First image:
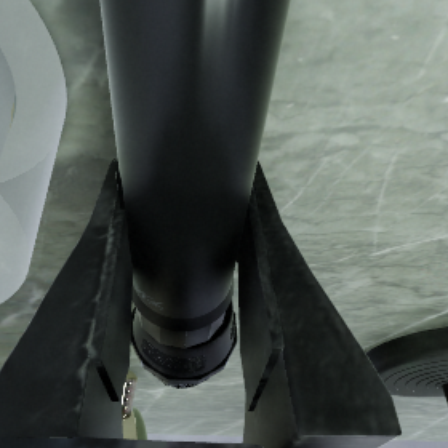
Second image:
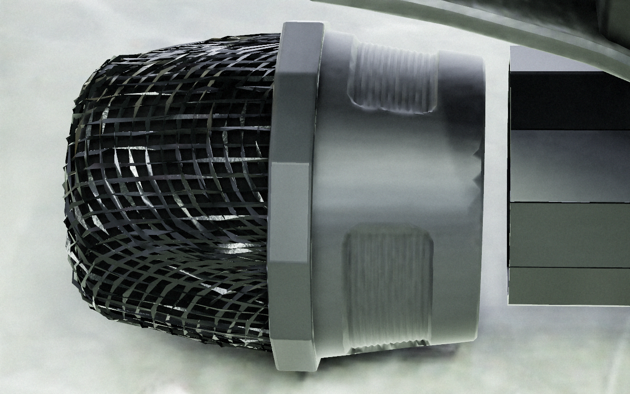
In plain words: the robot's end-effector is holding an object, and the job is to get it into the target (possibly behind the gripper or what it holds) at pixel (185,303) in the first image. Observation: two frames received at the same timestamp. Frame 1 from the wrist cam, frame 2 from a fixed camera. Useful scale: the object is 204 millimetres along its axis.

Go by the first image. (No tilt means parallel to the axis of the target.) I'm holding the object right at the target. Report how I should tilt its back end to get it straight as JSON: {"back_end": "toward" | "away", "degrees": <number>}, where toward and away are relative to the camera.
{"back_end": "away", "degrees": 2}

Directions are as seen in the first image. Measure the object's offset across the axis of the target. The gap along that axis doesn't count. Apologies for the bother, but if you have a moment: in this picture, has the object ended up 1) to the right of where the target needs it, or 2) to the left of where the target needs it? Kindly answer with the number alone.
2

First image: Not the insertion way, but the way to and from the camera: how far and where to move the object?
2 mm farther from the camera

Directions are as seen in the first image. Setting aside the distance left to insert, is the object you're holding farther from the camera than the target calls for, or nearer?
Nearer
